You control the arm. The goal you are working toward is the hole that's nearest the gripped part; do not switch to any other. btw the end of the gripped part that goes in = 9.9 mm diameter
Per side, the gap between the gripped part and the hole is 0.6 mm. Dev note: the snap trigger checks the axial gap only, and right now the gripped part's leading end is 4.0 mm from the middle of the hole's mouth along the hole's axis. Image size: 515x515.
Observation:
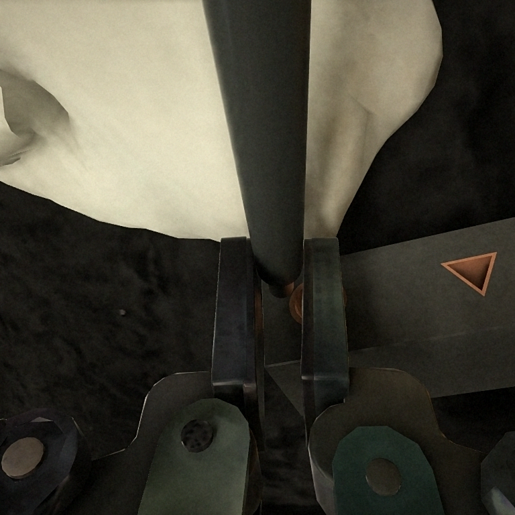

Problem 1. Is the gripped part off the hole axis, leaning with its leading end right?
no

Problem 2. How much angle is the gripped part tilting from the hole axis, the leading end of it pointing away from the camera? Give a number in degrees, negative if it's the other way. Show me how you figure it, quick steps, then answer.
If it were straight, the gripped part would be seen about 38° from end-on
It's seen about 21° from end-on
Its tail end leans 38 - 21 = 17° closer to the camera, so its leading end points farther from the camera
Final answer: 17

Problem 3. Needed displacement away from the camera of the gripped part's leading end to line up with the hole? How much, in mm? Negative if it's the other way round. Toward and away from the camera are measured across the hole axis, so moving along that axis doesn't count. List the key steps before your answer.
Leading end at [281, 286], hole at [317, 301]
Gap along the axis ≈ 4.0 mm
Pushed straight in, it lands at [285, 295]
Its miss has a component of 19.0 px farther from the camera
Scale that way ≈ 3.37 px/mm
Offset = 19.0 / 3.37 = 5.6 mm
Final answer: -5.6

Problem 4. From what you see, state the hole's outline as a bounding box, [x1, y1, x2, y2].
[294, 281, 340, 322]

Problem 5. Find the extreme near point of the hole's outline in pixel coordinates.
[326, 319]

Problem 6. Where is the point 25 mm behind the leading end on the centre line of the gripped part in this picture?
[277, 239]

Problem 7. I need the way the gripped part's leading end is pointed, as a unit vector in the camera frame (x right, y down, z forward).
[0.08, 0.42, 0.90]

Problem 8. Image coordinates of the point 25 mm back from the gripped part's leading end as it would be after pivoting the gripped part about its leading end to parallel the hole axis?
[245, 219]

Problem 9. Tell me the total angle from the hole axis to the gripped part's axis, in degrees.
20
